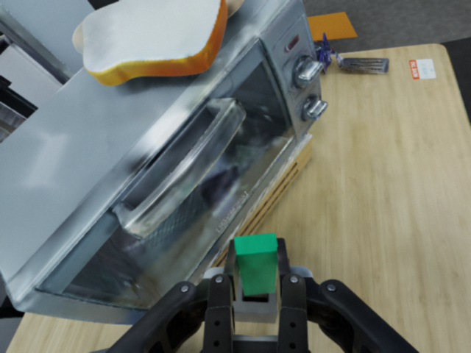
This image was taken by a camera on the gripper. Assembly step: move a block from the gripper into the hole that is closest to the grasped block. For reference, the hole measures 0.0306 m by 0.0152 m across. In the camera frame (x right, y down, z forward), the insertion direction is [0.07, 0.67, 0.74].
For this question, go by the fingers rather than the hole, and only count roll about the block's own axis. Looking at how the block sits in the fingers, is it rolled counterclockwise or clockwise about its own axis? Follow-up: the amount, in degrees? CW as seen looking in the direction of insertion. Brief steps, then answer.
Across its leading end, its midline runs from (243, 288) to (274, 285)
Square in the fingers, that would run from (243, 286) to (274, 286)
So it's rolled about 6° counterclockwise
=> counterclockwise, 6 deg
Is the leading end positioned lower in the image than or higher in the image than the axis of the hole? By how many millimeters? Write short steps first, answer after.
Leading end at (258, 286), hole at (255, 294)
Gap along the axis ≈ 49.8 mm
Pushed straight in, it lands at (258, 301)
Its miss has a component of 6.4 px toward the bottom of the picture
Scale that way ≈ 0.96 px/mm
Offset = 6.4 / 0.96 = 6.7 mm
=> lower, 6.7 mm
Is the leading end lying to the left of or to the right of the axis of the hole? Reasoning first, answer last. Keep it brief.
Leading end at (258, 286), hole at (255, 294)
Gap along the axis ≈ 49.8 mm
Pushed straight in, it lands at (258, 301)
Its miss has a component of 2.8 px right
Scale that way ≈ 0.89 px/mm
Offset = 2.8 / 0.89 = 3.1 mm
=> right
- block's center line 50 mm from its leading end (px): (257, 266)
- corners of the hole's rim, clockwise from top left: (242, 287), (268, 288), (269, 302), (241, 301)
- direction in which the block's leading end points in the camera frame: [0.09, 0.67, 0.74]
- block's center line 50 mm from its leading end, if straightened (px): (259, 266)
